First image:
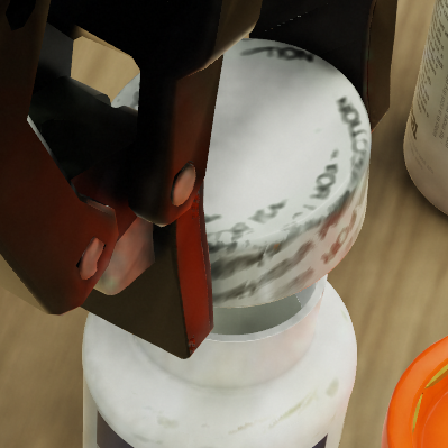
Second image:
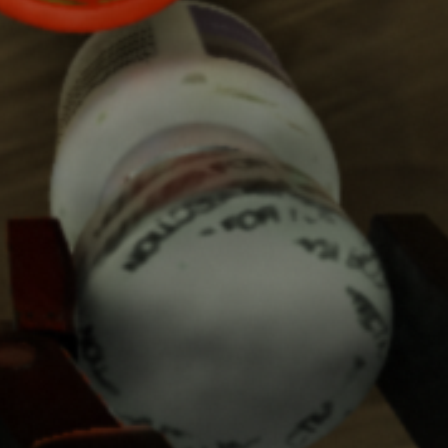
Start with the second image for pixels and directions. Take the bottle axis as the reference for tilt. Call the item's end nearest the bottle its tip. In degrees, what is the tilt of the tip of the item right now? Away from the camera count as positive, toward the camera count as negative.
-6°
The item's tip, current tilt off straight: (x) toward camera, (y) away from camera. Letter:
x
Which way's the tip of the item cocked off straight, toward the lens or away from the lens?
Toward
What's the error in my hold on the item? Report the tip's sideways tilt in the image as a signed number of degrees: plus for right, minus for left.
-5°
